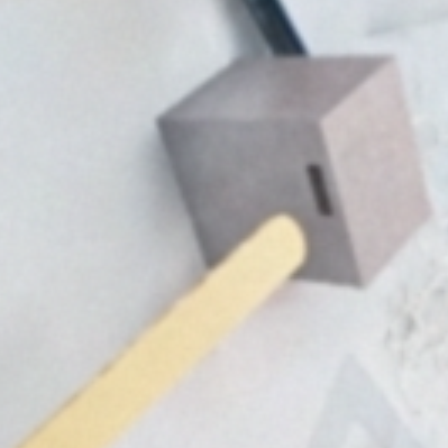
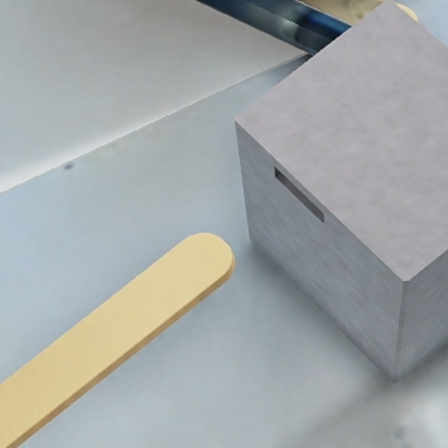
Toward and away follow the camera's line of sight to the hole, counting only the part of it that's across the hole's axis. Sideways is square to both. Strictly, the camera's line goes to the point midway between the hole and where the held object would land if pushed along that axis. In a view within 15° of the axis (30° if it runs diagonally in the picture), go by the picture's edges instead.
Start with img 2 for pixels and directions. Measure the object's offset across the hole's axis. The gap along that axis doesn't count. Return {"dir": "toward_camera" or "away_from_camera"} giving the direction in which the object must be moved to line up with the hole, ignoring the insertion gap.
{"dir": "away_from_camera"}
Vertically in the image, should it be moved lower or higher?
Lower
